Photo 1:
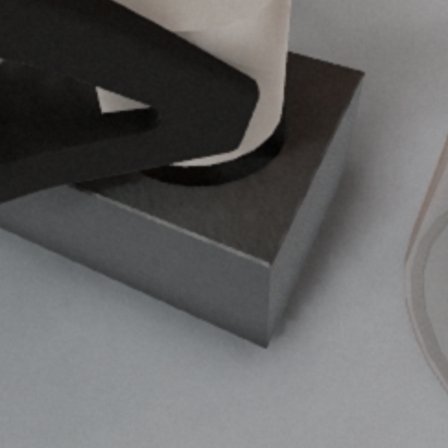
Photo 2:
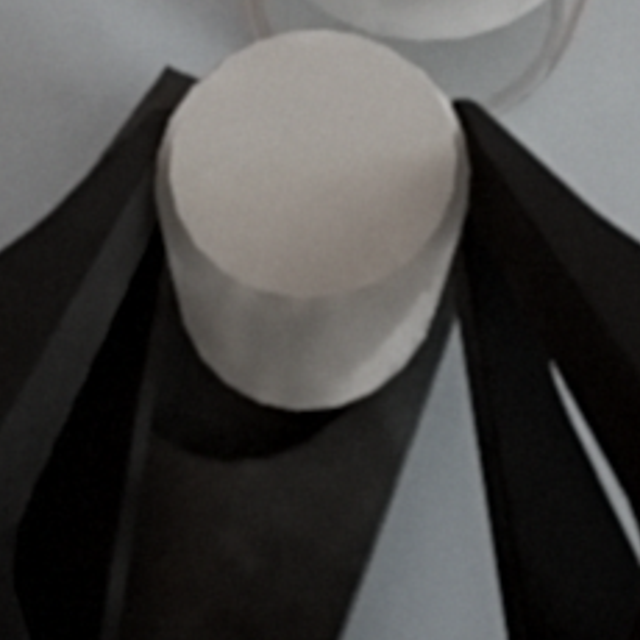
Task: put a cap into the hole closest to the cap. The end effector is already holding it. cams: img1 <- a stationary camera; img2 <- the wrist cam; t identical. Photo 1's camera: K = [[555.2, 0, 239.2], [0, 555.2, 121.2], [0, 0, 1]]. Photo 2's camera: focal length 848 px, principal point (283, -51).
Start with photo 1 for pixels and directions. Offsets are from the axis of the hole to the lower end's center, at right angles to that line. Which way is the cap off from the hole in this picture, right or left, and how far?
Left, 1.1 mm
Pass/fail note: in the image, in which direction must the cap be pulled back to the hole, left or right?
Right
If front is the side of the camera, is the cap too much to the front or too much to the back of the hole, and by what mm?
Too much to the front, 9.0 mm.
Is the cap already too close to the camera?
Yes
